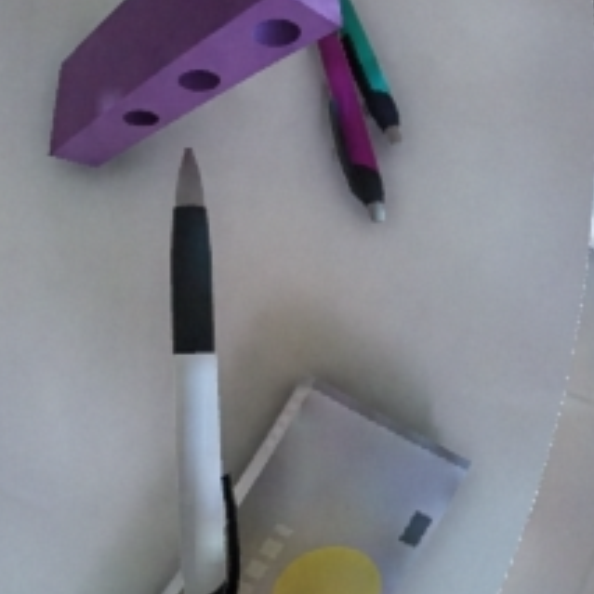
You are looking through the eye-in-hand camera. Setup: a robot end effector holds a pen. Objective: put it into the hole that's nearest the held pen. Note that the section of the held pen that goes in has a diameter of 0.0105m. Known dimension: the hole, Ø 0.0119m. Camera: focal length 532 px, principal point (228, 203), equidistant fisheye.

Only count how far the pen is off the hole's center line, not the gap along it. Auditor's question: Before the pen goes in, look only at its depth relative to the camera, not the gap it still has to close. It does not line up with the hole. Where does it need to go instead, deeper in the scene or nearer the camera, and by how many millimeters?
Nearer the camera, 5.0 mm
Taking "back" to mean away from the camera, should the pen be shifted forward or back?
forward
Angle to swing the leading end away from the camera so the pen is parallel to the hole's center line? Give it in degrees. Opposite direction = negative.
-0.5
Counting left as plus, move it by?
-2.5 mm
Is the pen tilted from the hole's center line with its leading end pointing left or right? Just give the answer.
left
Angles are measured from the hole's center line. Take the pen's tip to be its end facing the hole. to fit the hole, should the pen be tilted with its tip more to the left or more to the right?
right
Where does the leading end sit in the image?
(188, 148)
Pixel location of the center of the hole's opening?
(198, 80)
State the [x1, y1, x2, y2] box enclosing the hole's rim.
[177, 69, 220, 91]
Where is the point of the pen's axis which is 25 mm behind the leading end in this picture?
(190, 237)
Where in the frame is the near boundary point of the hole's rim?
(199, 69)
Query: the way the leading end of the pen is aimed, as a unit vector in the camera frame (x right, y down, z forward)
[-0.04, -0.95, 0.30]
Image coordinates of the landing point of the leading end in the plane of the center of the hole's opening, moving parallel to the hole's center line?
(190, 89)
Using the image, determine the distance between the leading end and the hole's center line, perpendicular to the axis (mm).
5.6
